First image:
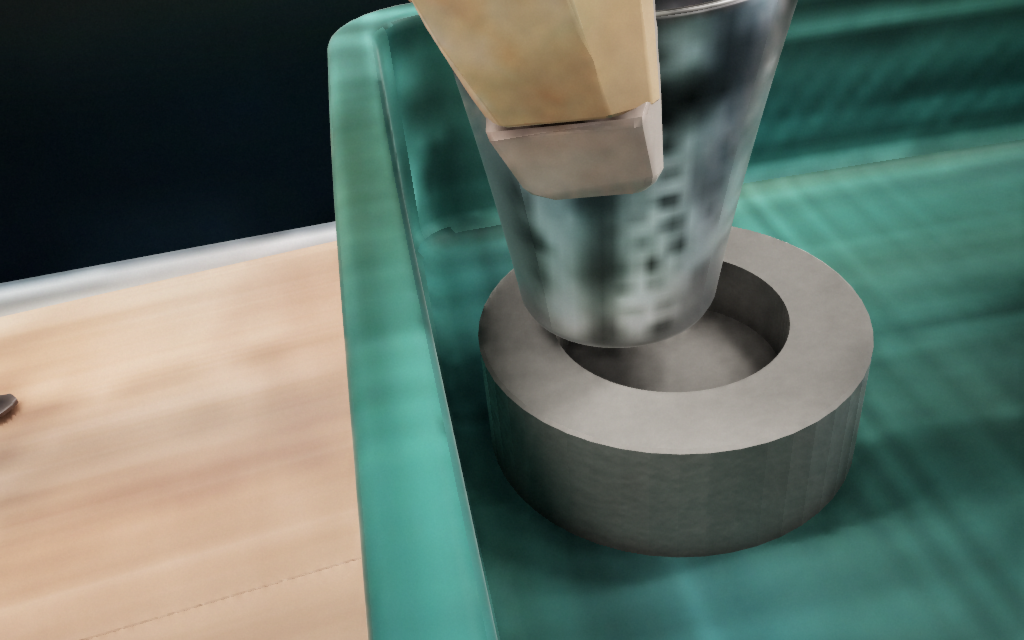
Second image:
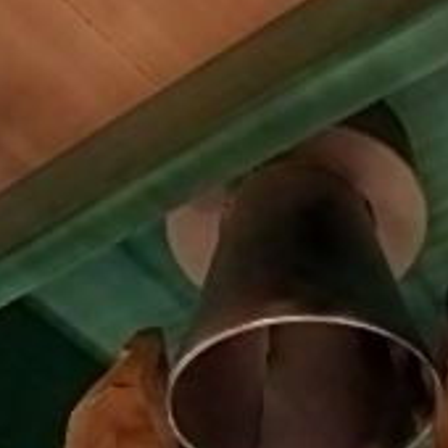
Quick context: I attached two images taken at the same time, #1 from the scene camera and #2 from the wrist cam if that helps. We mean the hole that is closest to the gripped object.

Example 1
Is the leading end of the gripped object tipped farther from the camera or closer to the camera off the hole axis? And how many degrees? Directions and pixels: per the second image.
0 deg

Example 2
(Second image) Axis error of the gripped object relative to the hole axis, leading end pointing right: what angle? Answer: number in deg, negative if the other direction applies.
+1

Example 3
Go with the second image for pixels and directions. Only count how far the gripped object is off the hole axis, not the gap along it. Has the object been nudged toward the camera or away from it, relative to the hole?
Toward it

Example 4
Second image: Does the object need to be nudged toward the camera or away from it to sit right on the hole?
Away from it
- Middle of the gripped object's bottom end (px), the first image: (617, 293)
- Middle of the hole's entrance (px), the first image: (669, 316)
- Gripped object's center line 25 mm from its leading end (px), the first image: (615, 199)
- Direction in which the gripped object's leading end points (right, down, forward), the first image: [0.08, 0.80, 0.60]
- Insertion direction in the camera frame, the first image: [0.08, 0.81, 0.59]
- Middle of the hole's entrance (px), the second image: (297, 232)
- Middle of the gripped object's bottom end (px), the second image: (296, 213)
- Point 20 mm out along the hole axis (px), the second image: (299, 273)
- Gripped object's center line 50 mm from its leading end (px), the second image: (300, 328)
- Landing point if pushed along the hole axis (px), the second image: (296, 204)
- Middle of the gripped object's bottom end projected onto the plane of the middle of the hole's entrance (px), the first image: (617, 309)
